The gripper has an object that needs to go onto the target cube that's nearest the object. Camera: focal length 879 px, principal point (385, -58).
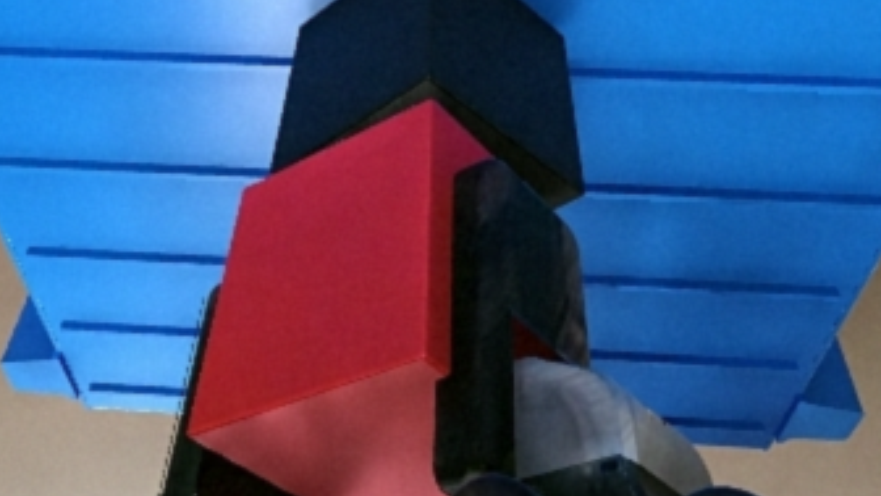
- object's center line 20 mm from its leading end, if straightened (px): (400, 338)
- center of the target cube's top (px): (425, 188)
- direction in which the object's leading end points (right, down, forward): [0.06, -0.61, 0.79]
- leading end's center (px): (407, 208)
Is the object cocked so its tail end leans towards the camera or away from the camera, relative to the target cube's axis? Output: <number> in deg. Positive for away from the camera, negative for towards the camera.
0
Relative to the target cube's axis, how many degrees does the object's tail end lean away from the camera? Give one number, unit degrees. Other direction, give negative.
0
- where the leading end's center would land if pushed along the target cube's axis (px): (409, 180)
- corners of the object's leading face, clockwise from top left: (241, 187), (432, 95), (571, 229), (387, 298)
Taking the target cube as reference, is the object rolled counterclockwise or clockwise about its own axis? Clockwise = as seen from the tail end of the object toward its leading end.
clockwise
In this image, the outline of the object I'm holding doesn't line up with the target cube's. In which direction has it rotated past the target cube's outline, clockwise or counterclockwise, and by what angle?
Clockwise, 7°.
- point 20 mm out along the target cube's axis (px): (420, 309)
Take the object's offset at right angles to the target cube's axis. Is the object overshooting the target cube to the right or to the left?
left
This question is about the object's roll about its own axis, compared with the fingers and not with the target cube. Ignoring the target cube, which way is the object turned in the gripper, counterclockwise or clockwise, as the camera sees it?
It's turned clockwise in the gripper.
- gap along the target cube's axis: 5 mm
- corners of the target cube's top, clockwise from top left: (265, 180), (428, 75), (588, 196), (422, 278)
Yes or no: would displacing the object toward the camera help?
No
